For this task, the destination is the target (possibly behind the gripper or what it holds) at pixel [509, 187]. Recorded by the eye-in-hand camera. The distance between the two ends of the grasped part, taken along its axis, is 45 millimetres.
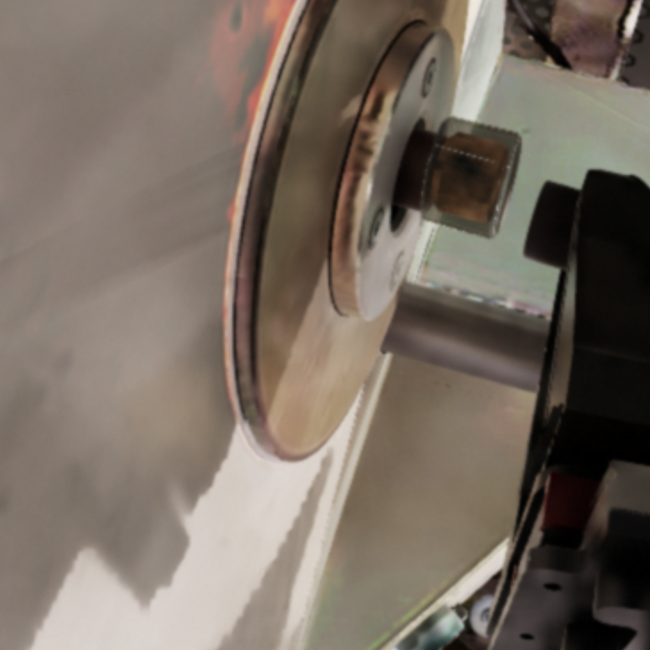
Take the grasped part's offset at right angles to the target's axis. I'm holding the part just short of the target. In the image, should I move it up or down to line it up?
up
